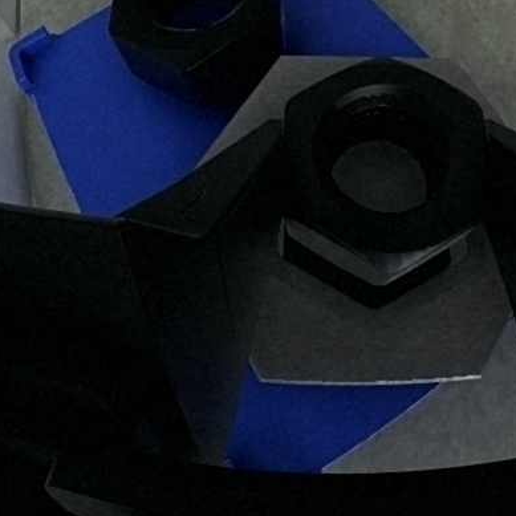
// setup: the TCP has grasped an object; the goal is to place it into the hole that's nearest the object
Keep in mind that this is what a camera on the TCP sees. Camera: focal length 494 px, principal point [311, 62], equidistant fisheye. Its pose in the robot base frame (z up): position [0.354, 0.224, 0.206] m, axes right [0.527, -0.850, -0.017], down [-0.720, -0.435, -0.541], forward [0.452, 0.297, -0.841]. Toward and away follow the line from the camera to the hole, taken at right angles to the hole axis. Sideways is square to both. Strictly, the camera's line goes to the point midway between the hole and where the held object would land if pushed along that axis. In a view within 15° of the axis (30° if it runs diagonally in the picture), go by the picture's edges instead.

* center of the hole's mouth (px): [373, 205]
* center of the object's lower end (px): [376, 191]
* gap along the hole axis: 1 mm
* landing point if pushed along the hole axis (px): [375, 192]
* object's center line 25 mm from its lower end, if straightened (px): [388, 152]

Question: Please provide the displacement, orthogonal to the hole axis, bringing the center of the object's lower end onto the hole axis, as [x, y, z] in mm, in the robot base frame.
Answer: [-3.2, -1.1, 0.0]

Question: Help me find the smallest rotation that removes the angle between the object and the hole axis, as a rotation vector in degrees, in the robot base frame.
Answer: [0, 1, 0]

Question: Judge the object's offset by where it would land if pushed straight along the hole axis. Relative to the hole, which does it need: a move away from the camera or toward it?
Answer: toward

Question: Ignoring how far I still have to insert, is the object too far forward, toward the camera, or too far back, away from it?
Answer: It's too far back.

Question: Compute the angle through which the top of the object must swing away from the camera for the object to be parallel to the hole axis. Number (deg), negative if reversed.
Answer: 1
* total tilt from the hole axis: 1 deg
